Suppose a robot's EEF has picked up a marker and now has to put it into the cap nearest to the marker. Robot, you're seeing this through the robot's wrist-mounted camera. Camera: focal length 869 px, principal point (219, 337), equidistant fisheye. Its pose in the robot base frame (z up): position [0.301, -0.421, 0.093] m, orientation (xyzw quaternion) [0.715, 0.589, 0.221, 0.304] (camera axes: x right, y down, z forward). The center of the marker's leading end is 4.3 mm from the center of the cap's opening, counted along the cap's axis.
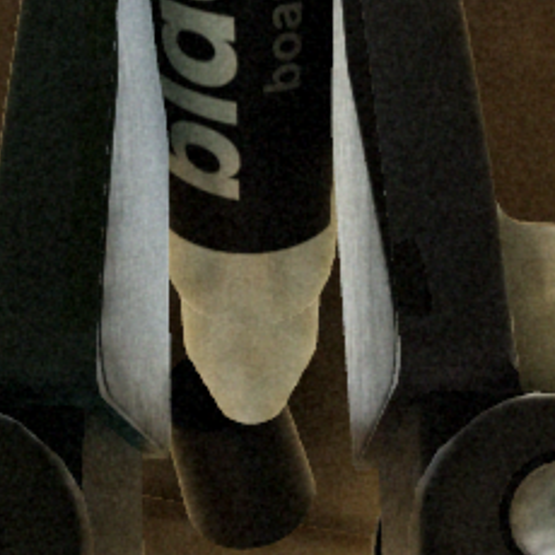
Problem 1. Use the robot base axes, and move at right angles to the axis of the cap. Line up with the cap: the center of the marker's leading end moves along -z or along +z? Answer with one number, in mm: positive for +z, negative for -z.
-6.2
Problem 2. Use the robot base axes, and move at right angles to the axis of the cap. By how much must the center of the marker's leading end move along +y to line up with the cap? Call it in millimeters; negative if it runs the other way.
-5.3
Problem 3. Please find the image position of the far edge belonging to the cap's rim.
(206, 350)
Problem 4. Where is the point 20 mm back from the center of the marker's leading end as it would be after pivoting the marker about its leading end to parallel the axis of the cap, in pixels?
(215, 265)
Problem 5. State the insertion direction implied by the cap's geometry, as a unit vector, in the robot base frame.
[1.00, 0.00, 0.01]
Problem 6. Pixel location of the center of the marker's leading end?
(251, 397)
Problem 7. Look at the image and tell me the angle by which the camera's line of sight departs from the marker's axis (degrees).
41
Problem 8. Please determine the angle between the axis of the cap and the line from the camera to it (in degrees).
45
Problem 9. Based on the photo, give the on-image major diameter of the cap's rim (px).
116
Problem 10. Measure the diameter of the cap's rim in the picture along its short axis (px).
82
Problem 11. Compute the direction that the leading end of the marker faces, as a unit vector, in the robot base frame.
[0.98, -0.17, -0.01]
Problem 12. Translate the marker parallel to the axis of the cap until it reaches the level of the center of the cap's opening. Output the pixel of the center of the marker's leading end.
(257, 420)
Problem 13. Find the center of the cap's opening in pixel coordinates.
(216, 388)
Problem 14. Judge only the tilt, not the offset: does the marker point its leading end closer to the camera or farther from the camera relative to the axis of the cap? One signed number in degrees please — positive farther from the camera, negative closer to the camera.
3
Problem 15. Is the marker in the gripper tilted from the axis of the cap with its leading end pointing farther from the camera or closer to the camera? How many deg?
3° farther
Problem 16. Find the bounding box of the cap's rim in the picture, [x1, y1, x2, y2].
[160, 347, 274, 433]
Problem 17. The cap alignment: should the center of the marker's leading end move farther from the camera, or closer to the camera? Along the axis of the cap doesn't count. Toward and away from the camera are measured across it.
farther
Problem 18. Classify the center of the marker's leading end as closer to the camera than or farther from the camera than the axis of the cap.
closer
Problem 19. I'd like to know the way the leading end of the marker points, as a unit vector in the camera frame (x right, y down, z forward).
[0.03, 0.71, 0.70]
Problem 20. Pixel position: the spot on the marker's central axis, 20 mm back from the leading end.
(249, 265)
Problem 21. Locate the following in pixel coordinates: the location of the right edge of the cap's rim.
(272, 371)
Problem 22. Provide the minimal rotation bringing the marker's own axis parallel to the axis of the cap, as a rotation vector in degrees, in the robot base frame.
[0, -1, 10]
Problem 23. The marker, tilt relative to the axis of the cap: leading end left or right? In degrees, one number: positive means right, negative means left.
-10
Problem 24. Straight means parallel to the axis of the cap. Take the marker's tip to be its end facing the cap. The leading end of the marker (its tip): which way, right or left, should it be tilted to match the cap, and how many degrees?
Right, 10°
